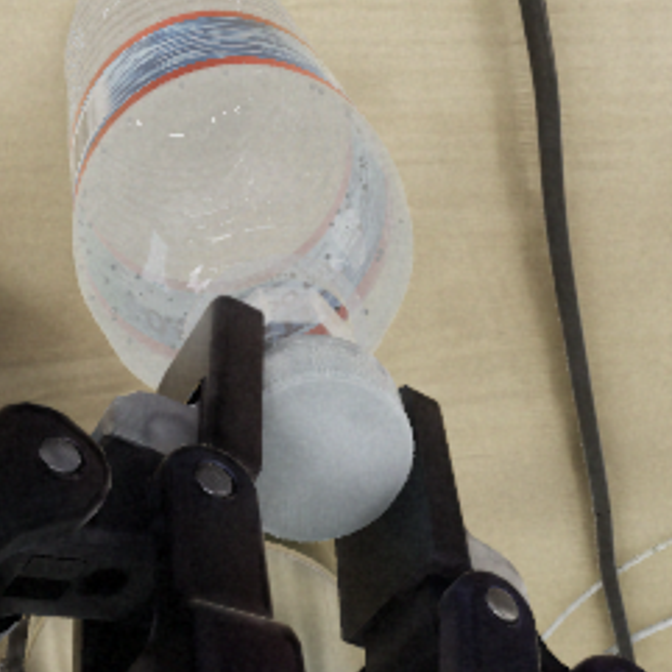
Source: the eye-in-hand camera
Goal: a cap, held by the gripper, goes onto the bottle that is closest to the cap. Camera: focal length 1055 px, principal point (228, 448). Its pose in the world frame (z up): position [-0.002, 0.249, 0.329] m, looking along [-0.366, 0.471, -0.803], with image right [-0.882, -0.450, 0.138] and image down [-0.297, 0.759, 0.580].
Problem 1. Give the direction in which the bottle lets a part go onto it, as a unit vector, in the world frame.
[0.00, 0.00, -1.00]
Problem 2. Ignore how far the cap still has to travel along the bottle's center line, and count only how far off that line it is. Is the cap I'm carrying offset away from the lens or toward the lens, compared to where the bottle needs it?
It's offset away from the lens.
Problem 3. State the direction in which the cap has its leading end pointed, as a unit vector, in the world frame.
[-0.10, 0.09, -0.99]
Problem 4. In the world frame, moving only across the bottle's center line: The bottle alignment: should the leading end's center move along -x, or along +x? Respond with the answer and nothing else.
+x
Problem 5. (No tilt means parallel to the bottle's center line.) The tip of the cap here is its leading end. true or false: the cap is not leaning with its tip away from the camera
false
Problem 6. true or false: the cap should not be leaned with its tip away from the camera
true
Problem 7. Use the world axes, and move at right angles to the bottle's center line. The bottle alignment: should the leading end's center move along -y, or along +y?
-y
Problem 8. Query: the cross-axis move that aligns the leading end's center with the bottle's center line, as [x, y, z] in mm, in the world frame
[1.3, -1.1, 0.0]
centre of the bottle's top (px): (288, 376)
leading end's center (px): (305, 423)
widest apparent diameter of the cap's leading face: 193 px
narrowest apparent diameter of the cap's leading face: 169 px
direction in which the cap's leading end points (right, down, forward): [-0.09, -0.47, 0.88]
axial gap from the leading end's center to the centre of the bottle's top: 10.9 mm
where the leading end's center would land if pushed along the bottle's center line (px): (291, 384)
